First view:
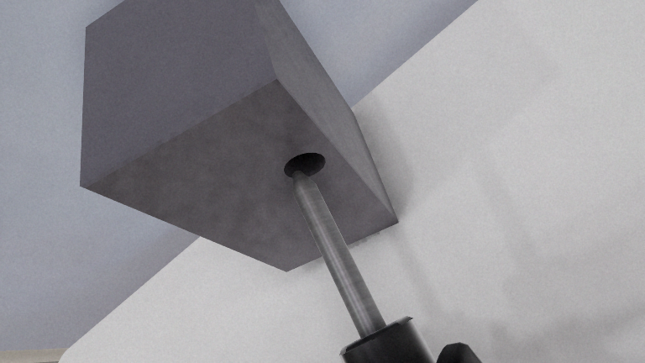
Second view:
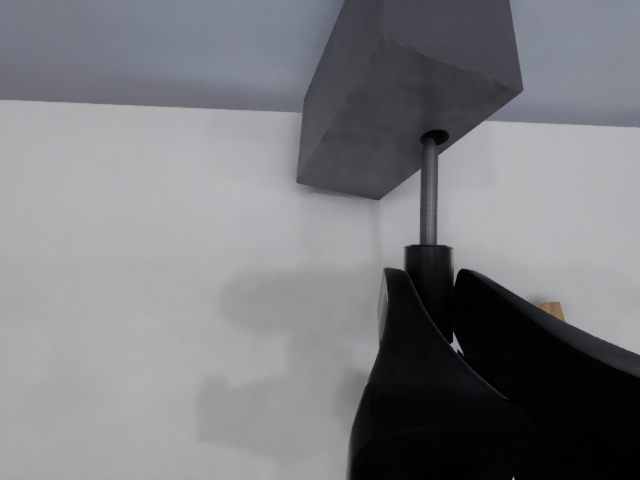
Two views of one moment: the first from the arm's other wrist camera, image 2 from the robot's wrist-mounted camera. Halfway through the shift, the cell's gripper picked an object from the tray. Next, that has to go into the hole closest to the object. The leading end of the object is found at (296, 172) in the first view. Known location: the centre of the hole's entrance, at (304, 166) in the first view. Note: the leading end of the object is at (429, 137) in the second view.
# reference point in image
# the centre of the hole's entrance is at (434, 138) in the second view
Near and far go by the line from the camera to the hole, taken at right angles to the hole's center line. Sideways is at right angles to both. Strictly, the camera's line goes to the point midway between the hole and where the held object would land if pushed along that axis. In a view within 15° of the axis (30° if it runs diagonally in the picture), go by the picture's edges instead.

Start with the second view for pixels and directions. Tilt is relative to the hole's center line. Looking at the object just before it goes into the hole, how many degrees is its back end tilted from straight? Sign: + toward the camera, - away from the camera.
-12.7°

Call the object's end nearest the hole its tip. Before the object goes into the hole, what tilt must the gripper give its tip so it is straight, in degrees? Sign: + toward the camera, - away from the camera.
-12.7°

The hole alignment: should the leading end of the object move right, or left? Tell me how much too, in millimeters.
2 mm right

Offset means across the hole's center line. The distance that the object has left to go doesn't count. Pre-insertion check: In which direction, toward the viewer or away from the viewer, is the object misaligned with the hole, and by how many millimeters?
Toward the viewer, 2 mm

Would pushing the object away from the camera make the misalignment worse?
No

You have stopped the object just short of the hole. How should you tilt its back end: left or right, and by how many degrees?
Right, 3.5°

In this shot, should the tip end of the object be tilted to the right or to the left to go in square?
It should be tilted to the left.
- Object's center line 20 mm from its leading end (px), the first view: (332, 246)
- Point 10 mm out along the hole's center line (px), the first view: (315, 201)
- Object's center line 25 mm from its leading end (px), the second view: (428, 204)
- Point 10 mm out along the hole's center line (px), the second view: (435, 161)
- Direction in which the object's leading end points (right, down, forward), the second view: [0.04, -1.00, 0.07]
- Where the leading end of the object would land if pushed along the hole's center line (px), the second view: (429, 135)
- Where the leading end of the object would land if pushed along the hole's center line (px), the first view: (295, 169)
